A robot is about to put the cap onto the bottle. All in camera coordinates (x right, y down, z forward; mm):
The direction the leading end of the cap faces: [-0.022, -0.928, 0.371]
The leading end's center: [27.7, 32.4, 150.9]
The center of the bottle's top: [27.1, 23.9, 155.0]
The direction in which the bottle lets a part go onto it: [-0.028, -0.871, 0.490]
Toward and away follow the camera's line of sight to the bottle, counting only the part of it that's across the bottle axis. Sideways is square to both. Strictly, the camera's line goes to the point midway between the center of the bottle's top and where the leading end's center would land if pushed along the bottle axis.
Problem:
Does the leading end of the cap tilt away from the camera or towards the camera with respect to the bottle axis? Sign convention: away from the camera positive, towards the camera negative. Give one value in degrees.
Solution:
-7

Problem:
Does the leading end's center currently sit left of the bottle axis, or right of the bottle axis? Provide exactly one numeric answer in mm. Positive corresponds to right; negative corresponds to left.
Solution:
0

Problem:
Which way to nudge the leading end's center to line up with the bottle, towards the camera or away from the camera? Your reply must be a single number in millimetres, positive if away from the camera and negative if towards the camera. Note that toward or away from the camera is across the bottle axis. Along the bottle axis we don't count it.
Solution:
-1

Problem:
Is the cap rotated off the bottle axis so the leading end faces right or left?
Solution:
Right
